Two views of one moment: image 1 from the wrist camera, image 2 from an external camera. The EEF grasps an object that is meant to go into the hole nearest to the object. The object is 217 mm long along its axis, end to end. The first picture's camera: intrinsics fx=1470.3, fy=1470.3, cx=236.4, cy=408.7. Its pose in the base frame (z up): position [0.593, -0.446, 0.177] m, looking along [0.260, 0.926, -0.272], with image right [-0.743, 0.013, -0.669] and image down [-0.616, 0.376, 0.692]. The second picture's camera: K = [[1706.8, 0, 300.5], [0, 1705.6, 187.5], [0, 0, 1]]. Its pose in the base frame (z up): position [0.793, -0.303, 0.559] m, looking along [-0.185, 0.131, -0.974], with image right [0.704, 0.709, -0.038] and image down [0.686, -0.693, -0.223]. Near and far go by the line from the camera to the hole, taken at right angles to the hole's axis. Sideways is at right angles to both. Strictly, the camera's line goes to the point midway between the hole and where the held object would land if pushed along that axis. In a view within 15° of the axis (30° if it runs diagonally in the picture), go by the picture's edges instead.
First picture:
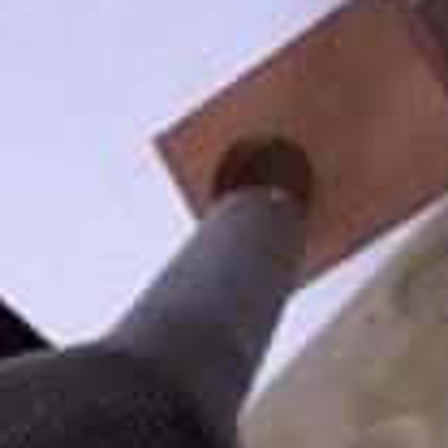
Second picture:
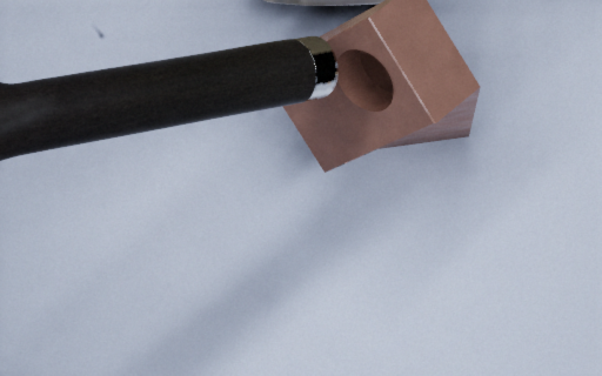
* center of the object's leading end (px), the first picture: (258, 234)
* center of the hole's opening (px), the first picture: (262, 184)
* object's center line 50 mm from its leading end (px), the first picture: (215, 298)
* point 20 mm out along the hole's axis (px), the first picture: (223, 173)
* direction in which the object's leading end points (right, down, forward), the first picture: [0.15, -0.31, 0.94]
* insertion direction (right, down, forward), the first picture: [0.38, -0.03, 0.93]
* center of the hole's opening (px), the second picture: (364, 80)
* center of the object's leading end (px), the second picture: (320, 66)
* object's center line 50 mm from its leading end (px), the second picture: (179, 90)
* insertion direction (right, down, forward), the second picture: [0.61, -0.48, 0.63]
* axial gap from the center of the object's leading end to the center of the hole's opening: 13.3 mm
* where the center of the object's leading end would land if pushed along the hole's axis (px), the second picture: (347, 46)
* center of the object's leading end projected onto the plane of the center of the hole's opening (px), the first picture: (283, 239)

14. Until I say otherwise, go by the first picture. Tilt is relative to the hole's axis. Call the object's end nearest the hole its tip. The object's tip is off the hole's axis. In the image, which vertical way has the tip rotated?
Up

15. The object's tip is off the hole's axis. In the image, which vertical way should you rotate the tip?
Down

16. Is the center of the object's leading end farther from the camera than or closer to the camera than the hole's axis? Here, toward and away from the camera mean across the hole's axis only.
closer

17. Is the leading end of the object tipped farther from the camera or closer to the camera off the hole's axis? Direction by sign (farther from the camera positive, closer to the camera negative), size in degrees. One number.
17

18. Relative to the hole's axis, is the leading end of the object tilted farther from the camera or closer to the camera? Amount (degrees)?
farther, 17°
